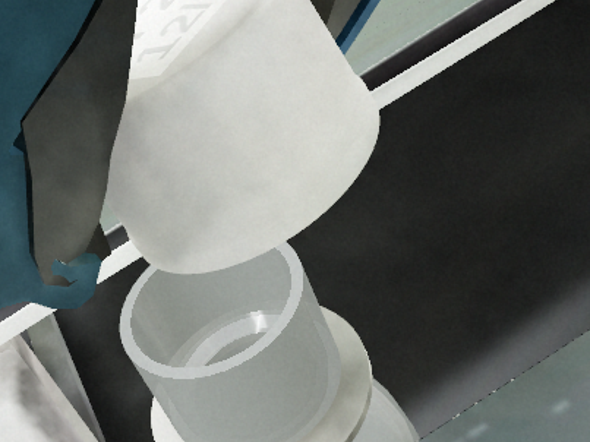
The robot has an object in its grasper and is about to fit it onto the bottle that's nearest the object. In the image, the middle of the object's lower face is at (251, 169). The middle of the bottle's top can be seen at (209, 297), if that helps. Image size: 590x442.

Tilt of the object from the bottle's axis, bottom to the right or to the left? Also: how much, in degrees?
right, 9°

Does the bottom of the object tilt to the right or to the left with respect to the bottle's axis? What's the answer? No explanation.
right

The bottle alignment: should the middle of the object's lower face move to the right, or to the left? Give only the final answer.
left

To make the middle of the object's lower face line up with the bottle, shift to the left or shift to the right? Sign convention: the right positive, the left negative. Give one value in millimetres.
-15.3

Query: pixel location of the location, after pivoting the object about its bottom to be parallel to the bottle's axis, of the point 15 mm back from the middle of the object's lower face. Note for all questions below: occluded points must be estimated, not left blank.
(217, 90)

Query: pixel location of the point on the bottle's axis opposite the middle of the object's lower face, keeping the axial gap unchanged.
(143, 173)

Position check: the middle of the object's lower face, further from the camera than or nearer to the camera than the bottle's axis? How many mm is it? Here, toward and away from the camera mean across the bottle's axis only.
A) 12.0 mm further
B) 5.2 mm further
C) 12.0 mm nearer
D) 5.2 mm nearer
C

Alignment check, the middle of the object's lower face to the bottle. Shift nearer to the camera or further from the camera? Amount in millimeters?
further, 12.0 mm

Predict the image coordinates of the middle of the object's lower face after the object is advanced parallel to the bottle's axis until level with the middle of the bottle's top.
(310, 302)

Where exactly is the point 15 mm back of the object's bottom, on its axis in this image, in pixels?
(199, 93)

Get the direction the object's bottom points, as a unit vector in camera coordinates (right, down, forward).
[0.52, 0.74, 0.42]

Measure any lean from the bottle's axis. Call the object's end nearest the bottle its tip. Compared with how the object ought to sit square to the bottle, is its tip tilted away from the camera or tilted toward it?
Toward it

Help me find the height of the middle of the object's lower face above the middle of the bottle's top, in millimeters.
30.2 mm
